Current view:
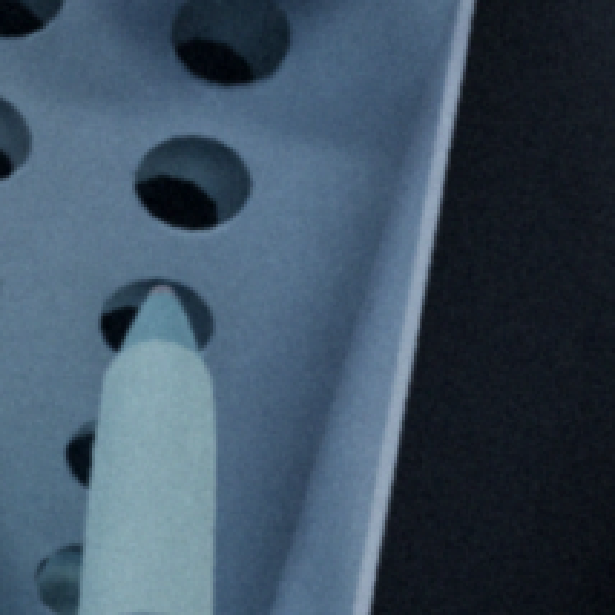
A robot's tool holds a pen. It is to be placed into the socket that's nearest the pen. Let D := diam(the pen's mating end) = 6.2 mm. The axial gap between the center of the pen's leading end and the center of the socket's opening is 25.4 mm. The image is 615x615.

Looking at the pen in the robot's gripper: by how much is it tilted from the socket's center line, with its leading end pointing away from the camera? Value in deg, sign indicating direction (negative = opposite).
-1
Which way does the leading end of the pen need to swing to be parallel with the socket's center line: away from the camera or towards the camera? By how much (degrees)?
away, 1°
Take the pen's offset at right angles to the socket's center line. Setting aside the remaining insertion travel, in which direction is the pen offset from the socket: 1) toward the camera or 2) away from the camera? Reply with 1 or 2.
1
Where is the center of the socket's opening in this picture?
x=192, y=185
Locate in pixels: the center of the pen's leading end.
x=162, y=294
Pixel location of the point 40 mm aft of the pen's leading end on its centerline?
x=147, y=582
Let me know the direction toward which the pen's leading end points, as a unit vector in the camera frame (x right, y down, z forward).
[-0.04, -0.48, 0.88]
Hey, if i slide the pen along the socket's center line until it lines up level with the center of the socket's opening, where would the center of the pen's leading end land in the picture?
x=172, y=150
